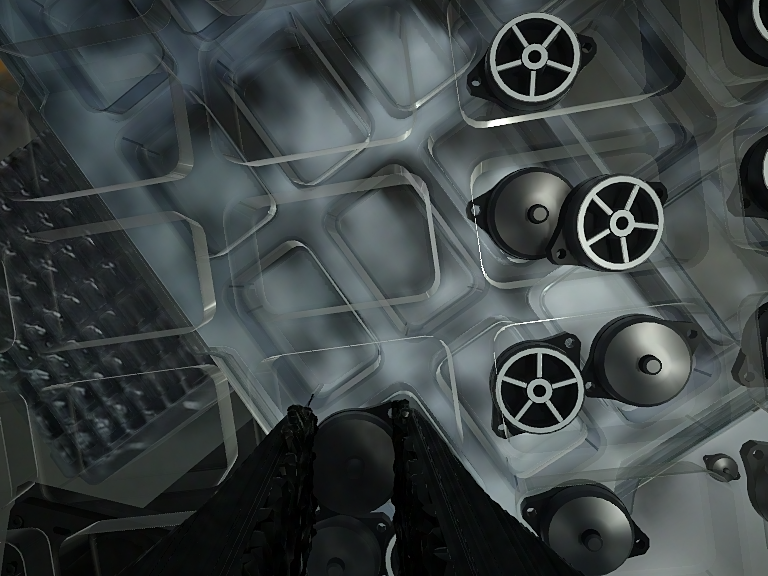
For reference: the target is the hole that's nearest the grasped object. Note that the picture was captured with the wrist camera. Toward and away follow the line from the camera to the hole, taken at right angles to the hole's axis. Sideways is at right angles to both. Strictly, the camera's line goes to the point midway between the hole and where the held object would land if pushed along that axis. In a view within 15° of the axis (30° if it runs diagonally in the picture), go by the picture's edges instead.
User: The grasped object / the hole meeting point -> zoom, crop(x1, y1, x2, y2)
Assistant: crop(140, 156, 560, 576)
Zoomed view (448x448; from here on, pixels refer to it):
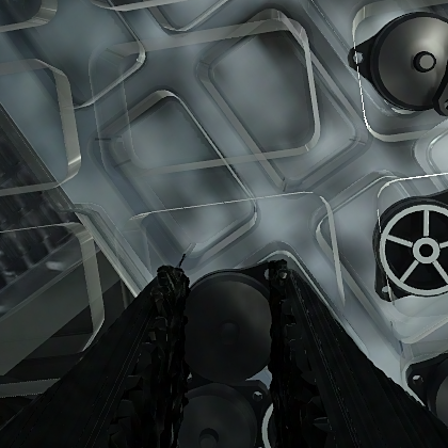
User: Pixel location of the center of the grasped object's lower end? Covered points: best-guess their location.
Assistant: (228,321)
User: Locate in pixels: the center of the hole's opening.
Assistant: (230,271)
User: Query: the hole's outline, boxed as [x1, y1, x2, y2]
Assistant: [114, 188, 350, 350]
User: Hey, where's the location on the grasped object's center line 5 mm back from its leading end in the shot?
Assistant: (228,328)
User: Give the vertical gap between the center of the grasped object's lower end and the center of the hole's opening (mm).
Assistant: 4.9 mm
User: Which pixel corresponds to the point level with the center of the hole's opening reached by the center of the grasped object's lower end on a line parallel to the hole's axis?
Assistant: (232,312)
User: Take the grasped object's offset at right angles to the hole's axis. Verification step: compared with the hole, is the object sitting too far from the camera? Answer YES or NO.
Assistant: YES
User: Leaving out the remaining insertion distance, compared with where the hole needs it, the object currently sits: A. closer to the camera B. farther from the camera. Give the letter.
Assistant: B
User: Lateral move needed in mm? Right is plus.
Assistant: -3.7 mm
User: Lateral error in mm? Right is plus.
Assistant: 3.7 mm
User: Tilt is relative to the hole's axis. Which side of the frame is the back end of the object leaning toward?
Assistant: Right
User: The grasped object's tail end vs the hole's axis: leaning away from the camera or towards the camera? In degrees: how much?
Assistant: towards, 10°
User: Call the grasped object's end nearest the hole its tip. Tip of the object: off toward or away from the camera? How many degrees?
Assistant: Away, 10°
